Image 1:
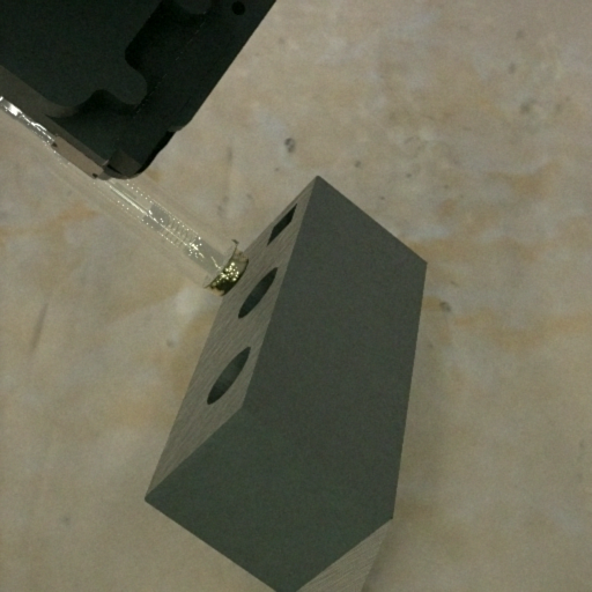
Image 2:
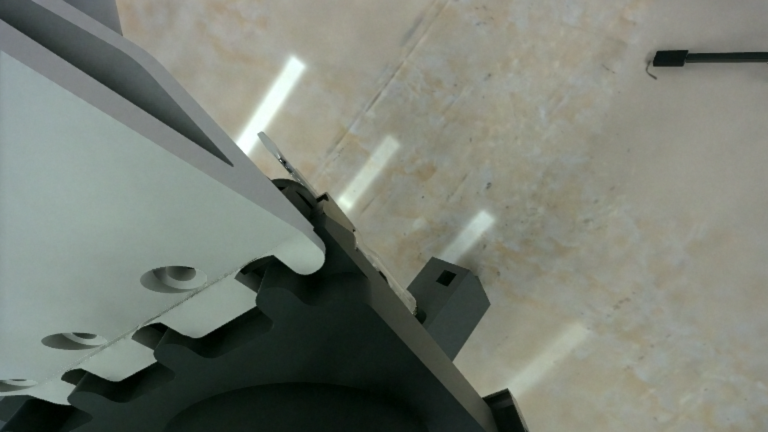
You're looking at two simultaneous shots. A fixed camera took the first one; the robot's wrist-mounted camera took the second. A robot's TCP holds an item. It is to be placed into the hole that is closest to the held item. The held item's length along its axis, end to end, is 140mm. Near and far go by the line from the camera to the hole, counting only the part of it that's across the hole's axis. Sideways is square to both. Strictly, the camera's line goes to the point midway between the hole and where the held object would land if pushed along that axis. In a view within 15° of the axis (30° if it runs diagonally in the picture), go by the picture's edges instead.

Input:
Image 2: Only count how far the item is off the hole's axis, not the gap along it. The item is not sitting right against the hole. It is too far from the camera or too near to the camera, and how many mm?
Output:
Too far from the camera, by 1.6 mm.
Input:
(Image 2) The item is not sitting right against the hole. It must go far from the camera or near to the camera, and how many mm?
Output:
Near to the camera, by 1.6 mm.
